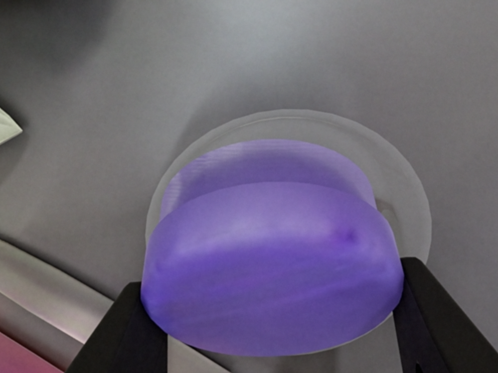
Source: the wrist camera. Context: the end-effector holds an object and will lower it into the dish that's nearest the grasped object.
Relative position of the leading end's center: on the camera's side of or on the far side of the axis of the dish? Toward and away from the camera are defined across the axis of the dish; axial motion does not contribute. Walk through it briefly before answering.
Leading end at (267, 213), dish at (287, 247)
Gap along the axis ≈ 11.3 mm
Pushed straight in, it lands at (265, 187)
Its miss has a component of 60.7 px towards the camera
Scale that way ≈ 4.28 px/mm
Offset = 60.7 / 4.28 = 14.2 mm
Answer: Camera's side
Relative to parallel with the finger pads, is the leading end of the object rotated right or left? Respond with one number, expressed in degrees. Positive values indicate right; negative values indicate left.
0
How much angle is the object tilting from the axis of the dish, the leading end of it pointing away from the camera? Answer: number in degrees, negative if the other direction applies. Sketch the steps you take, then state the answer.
If it were straight, the object would be seen about 28° from end-on
It's seen about 53° from end-on
Its back end leans 53 - 28 = 25° away from the camera, so its leading end points towards the camera
Answer: -25
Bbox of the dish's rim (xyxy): [154, 117, 421, 349]
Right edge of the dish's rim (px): (423, 236)
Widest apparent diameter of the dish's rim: 269 px
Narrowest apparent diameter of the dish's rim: 229 px
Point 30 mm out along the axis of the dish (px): (299, 348)
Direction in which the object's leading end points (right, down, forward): [-0.02, -0.76, 0.65]
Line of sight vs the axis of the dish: 32 deg
